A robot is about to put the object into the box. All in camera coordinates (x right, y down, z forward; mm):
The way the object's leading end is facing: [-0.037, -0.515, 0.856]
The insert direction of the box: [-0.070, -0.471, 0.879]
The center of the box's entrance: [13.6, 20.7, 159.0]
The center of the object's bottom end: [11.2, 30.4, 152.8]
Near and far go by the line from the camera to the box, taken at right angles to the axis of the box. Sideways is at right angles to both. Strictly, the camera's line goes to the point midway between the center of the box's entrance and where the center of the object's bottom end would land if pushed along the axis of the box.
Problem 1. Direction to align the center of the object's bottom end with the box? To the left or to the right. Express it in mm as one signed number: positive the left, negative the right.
-4.2
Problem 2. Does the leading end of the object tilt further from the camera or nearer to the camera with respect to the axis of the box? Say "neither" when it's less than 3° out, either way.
neither
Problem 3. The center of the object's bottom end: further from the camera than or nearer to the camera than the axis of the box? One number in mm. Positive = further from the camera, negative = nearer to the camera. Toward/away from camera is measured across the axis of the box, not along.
4.8
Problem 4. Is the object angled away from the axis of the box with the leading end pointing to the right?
yes
